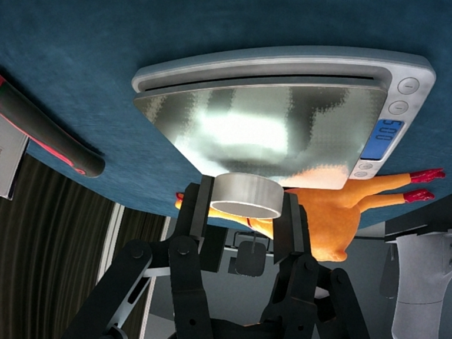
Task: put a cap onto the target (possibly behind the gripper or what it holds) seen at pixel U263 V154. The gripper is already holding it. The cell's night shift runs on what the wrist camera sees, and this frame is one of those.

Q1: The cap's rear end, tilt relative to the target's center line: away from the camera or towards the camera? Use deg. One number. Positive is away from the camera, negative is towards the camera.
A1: +0.5

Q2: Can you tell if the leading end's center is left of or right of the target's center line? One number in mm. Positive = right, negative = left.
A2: -5.9

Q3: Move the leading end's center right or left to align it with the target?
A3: Right

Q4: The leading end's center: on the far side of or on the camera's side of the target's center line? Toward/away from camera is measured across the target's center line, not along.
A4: Far side

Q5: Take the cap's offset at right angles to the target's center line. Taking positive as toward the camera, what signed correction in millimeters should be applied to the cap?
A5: +19.7 mm
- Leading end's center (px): (248, 184)
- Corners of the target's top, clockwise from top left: (127, 99), (392, 88), (342, 190), (209, 181)
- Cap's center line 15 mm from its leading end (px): (244, 210)
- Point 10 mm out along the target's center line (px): (261, 172)
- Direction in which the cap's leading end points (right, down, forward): [0.18, -0.92, 0.35]
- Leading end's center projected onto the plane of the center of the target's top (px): (251, 167)
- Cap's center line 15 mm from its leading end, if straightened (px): (244, 210)
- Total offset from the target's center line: 20.6 mm
